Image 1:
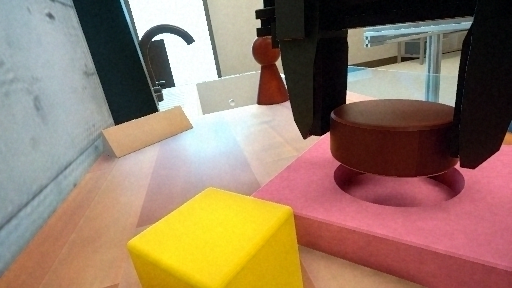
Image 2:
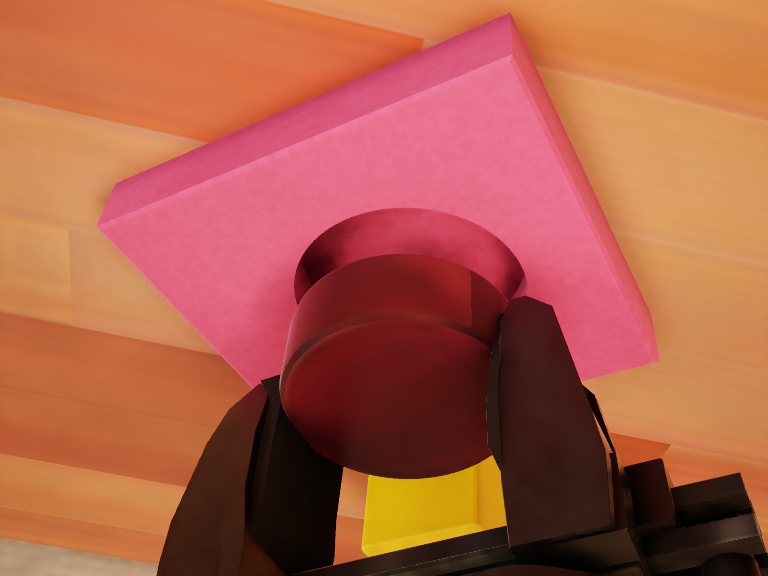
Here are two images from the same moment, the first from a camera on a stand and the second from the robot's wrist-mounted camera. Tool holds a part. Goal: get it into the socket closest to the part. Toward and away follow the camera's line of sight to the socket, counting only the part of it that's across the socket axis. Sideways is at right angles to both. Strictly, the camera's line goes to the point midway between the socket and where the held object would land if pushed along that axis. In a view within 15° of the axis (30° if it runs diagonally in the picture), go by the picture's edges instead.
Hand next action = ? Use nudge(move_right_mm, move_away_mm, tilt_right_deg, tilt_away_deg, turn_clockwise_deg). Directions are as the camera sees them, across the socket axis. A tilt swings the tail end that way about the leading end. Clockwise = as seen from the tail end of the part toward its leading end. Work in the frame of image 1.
nudge(1.4, 1.1, -4, -2, 0)
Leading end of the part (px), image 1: [389, 154]
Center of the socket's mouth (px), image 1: [393, 174]
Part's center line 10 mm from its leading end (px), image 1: [391, 128]
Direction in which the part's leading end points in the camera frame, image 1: [0.09, 0.94, 0.33]
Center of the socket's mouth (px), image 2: [410, 297]
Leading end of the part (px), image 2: [405, 338]
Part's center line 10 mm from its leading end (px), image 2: [403, 378]
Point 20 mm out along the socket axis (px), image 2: [404, 380]
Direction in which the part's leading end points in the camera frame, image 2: [0.05, -0.66, 0.75]
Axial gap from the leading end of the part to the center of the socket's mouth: 8.8 mm
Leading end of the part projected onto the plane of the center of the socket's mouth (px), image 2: [408, 304]
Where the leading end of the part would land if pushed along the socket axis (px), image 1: [389, 175]

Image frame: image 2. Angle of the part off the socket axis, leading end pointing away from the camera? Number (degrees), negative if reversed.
4

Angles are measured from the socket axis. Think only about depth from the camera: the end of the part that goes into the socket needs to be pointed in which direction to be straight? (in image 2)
Toward the camera
